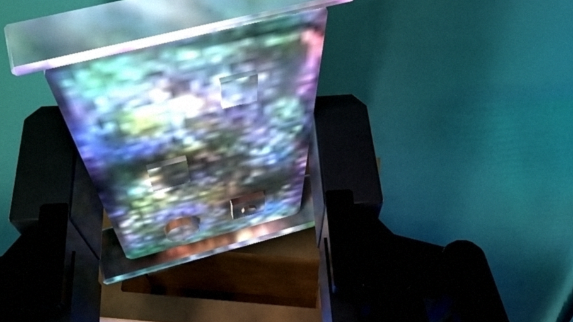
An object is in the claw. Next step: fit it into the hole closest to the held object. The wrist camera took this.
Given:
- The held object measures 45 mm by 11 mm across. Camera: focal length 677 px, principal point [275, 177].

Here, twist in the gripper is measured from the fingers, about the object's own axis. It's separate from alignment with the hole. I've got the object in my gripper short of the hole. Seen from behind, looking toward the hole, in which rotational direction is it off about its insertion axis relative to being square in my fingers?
Counter-clockwise

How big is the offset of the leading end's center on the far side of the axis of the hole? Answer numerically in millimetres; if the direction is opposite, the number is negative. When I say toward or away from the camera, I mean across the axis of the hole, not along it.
1.6

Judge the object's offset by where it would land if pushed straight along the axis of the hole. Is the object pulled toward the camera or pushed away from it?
pushed

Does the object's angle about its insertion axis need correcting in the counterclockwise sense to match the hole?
No.

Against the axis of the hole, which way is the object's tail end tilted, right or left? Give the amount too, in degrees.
2° right

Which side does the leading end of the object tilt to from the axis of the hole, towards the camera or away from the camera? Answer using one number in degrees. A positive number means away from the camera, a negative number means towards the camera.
-1
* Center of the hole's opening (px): [223, 275]
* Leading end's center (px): [212, 228]
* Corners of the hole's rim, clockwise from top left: [129, 243], [324, 259], [321, 309], [120, 291]
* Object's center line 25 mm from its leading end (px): [204, 167]
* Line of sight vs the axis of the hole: 19°
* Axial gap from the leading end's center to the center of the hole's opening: 24.6 mm
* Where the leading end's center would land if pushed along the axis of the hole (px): [220, 269]
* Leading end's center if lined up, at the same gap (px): [215, 236]
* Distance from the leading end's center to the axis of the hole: 1.6 mm
